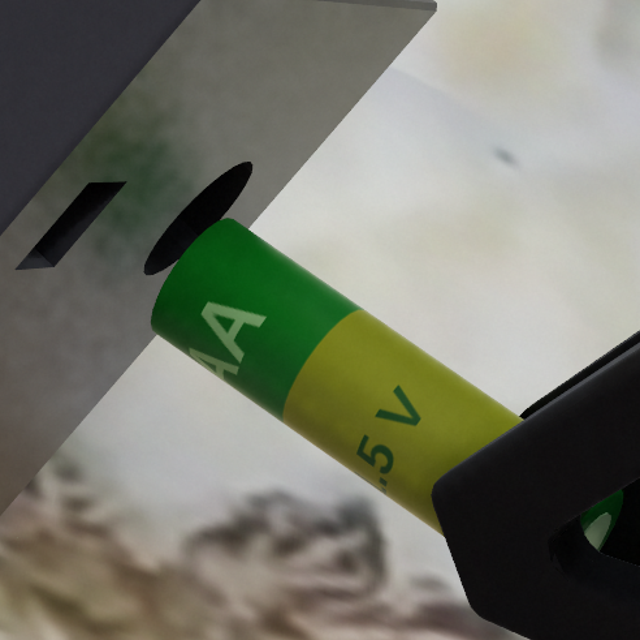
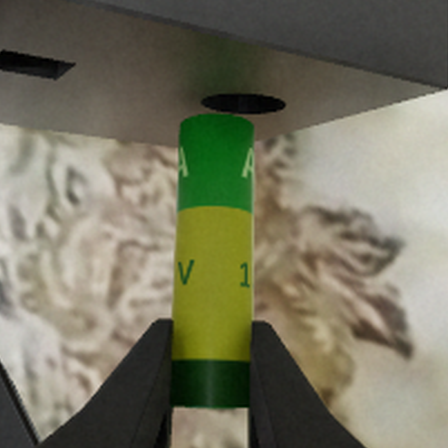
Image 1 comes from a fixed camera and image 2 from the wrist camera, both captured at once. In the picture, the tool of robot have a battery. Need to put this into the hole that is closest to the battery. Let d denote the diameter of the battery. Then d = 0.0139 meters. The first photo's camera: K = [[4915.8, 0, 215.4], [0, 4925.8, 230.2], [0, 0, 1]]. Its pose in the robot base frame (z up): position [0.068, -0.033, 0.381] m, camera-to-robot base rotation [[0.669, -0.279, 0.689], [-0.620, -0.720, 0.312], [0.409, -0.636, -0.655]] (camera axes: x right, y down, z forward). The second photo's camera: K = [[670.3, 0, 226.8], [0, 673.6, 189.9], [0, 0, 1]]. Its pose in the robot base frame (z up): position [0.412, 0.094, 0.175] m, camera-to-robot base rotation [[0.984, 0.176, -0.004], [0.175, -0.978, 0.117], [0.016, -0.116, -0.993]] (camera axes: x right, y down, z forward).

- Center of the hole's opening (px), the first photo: (198, 218)
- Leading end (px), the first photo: (183, 268)
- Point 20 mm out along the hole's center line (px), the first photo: (338, 352)
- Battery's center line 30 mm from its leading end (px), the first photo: (418, 432)
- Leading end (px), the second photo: (217, 121)
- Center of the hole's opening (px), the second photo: (243, 104)
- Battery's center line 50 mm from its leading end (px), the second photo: (210, 404)
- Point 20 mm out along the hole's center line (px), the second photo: (239, 213)
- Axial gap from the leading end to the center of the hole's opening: 3 mm
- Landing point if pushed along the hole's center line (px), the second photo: (218, 106)
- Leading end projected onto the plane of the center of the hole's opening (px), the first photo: (163, 249)
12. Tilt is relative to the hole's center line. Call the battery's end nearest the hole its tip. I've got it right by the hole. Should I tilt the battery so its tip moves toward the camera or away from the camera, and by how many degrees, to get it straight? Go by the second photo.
Tip toward the camera, 10.7°
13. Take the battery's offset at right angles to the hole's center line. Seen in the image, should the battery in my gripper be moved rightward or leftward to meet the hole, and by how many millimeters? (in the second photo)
Rightward, 5 mm
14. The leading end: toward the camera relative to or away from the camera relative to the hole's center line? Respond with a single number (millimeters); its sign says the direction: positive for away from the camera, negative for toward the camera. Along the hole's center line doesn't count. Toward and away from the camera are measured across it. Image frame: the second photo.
2
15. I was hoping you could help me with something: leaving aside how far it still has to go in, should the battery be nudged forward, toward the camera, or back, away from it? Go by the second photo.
forward
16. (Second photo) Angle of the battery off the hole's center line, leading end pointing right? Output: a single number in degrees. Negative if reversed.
-1.0
